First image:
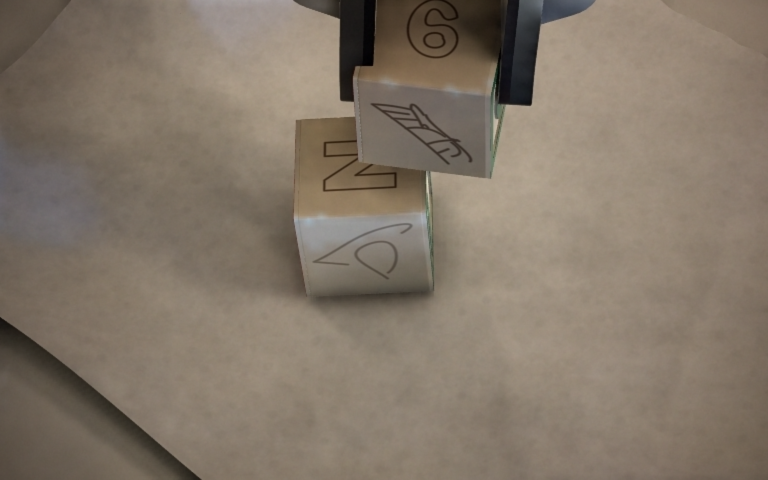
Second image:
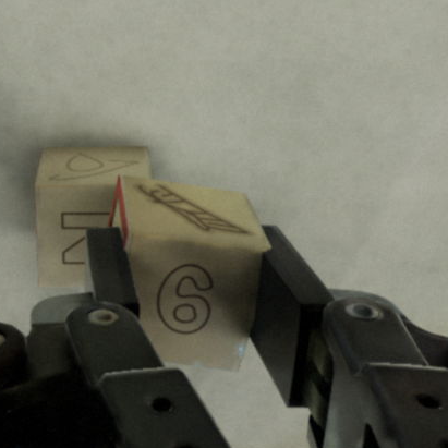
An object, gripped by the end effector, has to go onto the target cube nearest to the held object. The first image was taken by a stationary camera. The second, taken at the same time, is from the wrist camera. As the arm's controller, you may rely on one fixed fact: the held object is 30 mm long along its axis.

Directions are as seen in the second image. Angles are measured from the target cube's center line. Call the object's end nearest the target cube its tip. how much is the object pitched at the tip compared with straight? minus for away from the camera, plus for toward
+2.1°
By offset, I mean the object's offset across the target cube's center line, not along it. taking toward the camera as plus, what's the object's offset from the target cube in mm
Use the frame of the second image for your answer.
+3.2 mm
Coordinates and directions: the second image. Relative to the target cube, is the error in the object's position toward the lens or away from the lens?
Toward the lens
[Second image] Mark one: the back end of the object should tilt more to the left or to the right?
left
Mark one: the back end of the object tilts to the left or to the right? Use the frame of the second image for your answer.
right
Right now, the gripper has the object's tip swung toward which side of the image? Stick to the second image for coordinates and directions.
Left
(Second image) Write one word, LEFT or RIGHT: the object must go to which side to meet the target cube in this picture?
LEFT
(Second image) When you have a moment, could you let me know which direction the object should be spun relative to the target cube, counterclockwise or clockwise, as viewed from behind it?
Counterclockwise
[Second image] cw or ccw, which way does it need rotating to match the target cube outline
ccw
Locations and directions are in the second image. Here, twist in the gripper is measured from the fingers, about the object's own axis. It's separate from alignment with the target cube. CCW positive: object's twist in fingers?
-9.0°
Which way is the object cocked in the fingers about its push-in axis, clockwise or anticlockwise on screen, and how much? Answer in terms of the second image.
clockwise, 9.0°
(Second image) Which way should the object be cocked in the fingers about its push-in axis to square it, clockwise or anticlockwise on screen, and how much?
anticlockwise, 9.0°
